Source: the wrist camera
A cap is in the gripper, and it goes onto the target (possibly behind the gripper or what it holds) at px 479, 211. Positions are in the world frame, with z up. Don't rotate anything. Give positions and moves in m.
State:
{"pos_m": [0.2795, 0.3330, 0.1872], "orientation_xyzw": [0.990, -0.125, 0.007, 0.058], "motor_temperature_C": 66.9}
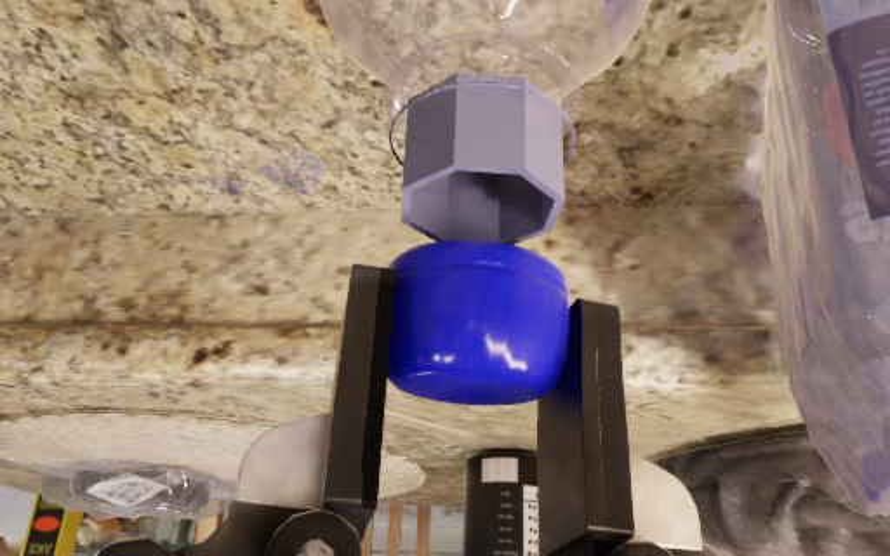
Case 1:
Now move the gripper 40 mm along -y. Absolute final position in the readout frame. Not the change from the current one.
[0.2795, 0.2930, 0.1872]
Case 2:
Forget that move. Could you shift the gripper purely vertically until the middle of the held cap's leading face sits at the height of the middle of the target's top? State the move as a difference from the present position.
[0.0000, 0.0000, -0.0040]
